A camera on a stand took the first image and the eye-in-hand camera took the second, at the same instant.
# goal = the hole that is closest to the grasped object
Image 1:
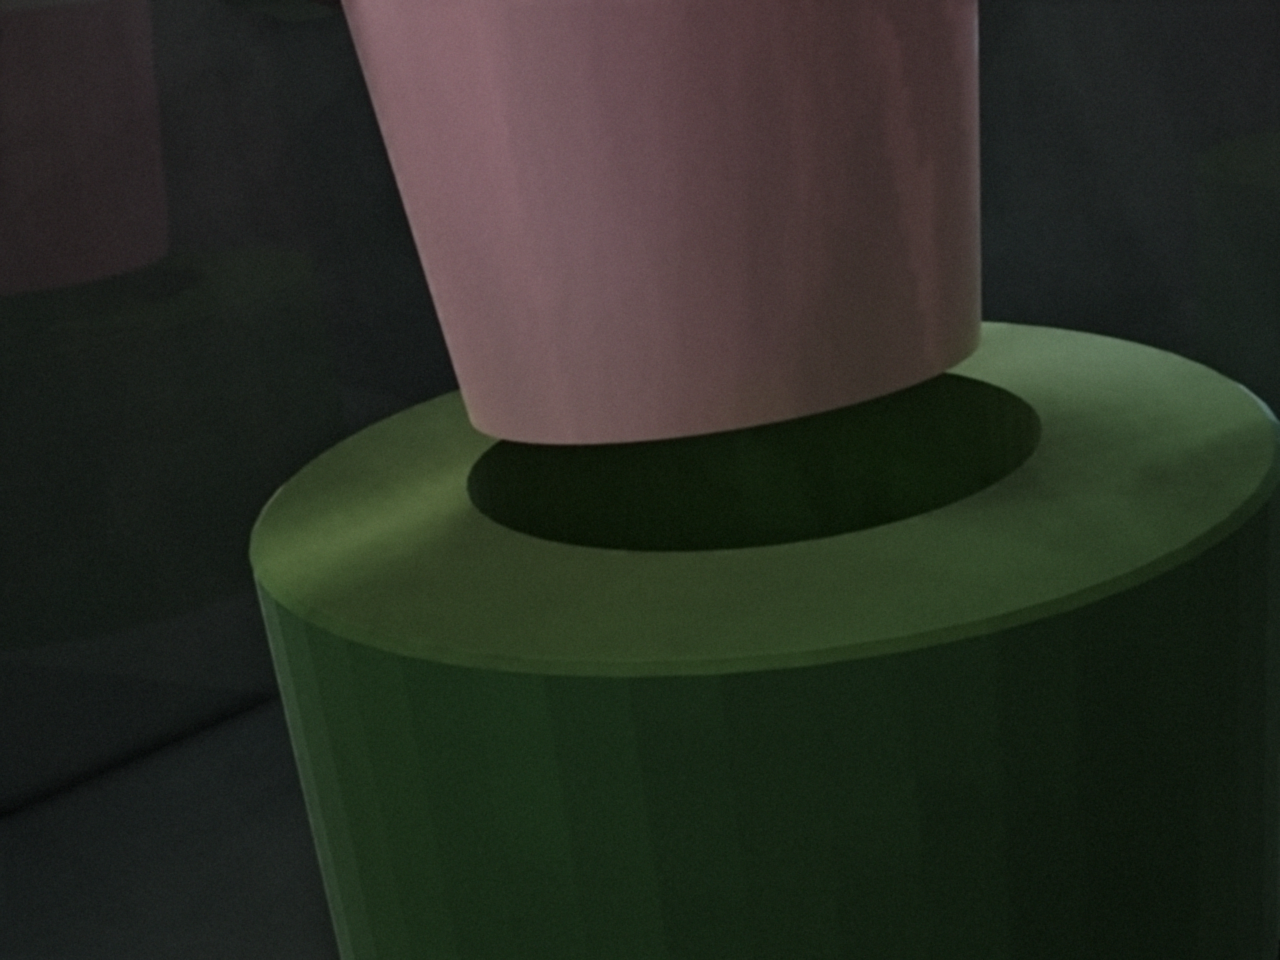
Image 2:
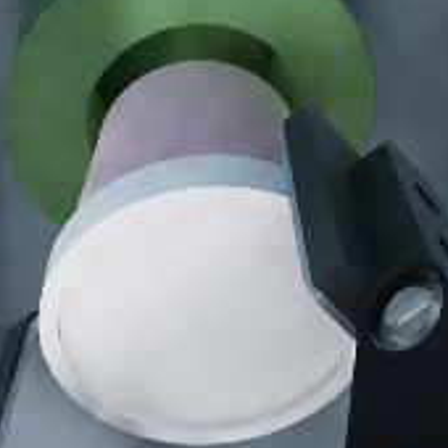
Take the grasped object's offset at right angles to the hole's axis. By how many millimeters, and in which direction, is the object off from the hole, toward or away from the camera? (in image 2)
2.1 mm away from the camera
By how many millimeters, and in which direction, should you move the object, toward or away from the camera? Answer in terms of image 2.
2.1 mm toward the camera
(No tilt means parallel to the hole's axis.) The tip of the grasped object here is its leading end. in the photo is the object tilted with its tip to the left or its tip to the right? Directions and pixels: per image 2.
right
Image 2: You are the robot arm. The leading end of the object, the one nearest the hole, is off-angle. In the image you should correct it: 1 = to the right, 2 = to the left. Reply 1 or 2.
2
